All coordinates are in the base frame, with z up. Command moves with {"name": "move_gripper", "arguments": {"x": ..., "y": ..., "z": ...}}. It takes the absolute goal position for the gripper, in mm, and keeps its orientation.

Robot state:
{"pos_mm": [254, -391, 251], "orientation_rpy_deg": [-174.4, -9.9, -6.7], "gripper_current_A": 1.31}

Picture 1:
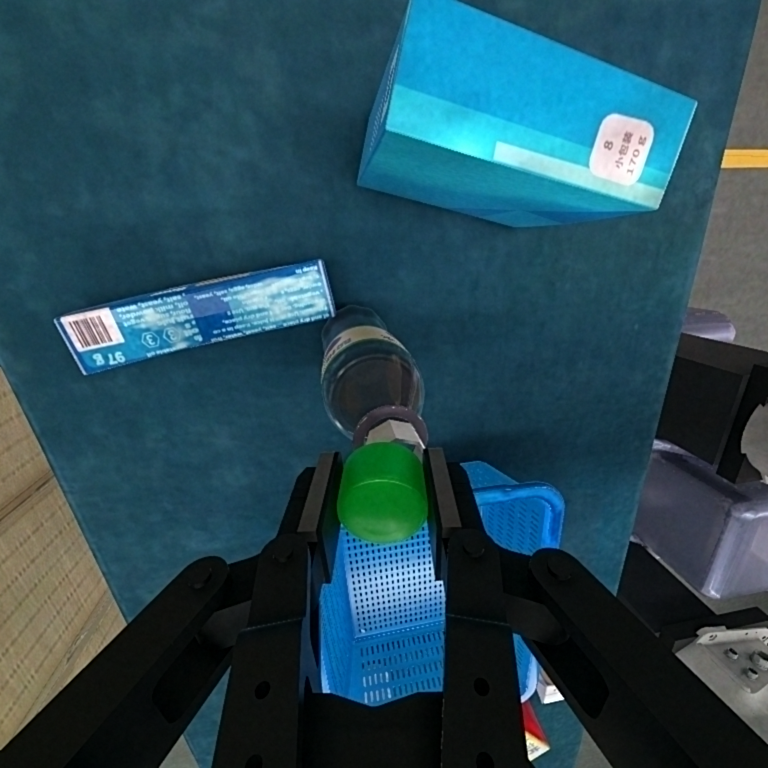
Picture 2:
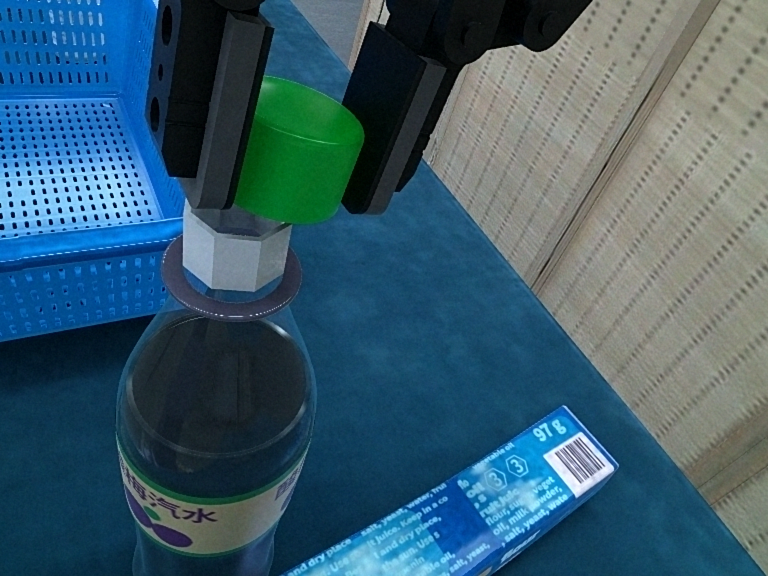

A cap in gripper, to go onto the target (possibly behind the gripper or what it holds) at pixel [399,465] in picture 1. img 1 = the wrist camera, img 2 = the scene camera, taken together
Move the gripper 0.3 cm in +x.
{"name": "move_gripper", "arguments": {"x": 257, "y": -391, "z": 251}}
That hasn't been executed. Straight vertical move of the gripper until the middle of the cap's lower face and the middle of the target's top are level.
{"name": "move_gripper", "arguments": {"x": 254, "y": -391, "z": 245}}
